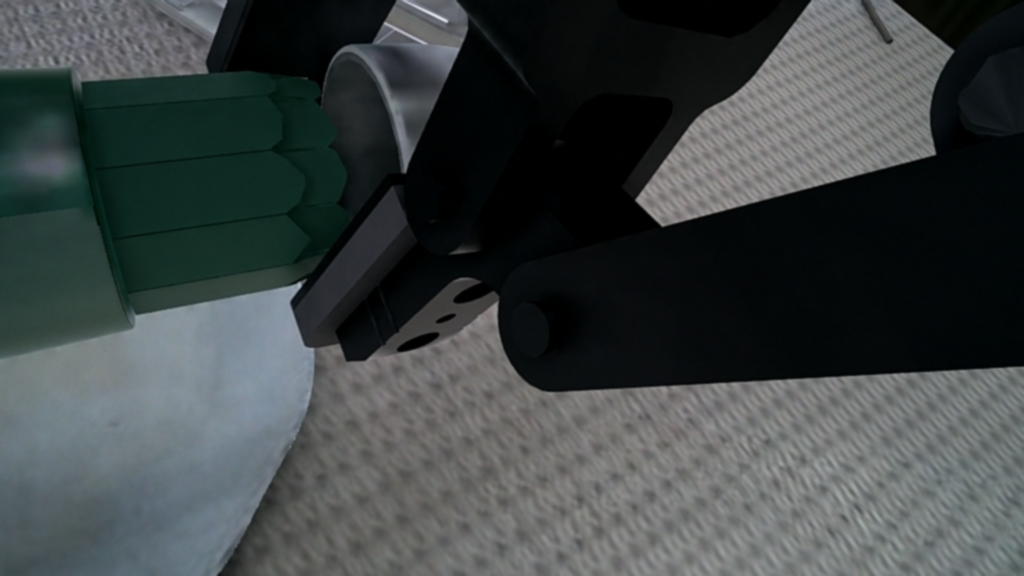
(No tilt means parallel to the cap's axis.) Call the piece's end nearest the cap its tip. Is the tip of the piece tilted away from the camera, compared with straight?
No
